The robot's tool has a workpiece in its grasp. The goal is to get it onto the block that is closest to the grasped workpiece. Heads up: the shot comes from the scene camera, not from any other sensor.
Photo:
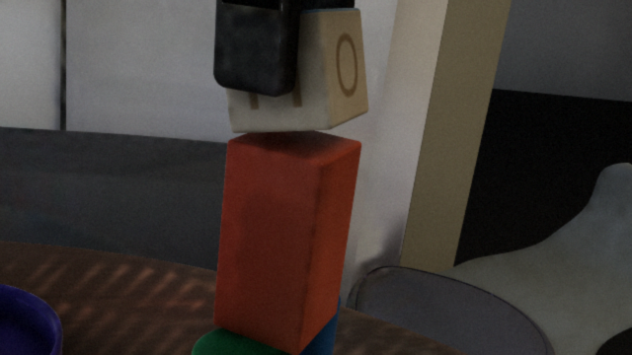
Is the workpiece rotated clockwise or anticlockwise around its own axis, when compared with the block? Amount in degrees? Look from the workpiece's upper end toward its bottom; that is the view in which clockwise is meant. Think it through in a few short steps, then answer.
Across its bottom, its midline runs from x=256, y=124 to x=352, y=120
Matched to the block, that would run from x=256, y=124 to x=351, y=121
So it's rolled about 1° anticlockwise
=> Anticlockwise, 1°
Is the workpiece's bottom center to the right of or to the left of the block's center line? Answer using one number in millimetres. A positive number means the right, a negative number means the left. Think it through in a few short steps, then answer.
Bottom at x=302, y=123, block at x=297, y=140
Gap along the axis ≈ 4.8 mm
Pushed straight on, it lands at x=300, y=139
Its miss has a component of 3.1 px to the right
Scale that way ≈ 3.48 px/mm
Offset = 3.1 / 3.48 = 0.9 mm
=> 0.9
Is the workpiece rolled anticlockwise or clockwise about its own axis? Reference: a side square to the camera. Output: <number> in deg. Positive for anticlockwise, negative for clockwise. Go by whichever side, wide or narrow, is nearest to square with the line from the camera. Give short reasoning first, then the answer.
Across its bottom, its midline runs from x=256, y=124 to x=352, y=120
Square to the camera, that would run from x=249, y=128 to x=355, y=117
So it's rolled about 26° clockwise
=> -26
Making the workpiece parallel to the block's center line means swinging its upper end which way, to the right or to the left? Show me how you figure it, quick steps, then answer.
Bottom at x=302, y=123
10 mm back along its center line: x=298, y=88
If it were straight, that would be at x=306, y=88
The difference has a component of 7.9 px to the left
At about 3.55 px/mm, that's 7.9 / 3.55 = 2.2 mm
Its upper end leans asin(2.2 / 10) = 13° that way, so its bottom points to the right
=> Right
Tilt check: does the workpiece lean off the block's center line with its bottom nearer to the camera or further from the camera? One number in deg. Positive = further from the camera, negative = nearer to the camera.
-7
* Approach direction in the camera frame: [-0.12, 0.94, 0.33]
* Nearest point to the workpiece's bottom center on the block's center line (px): x=299, y=124
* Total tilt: 14°
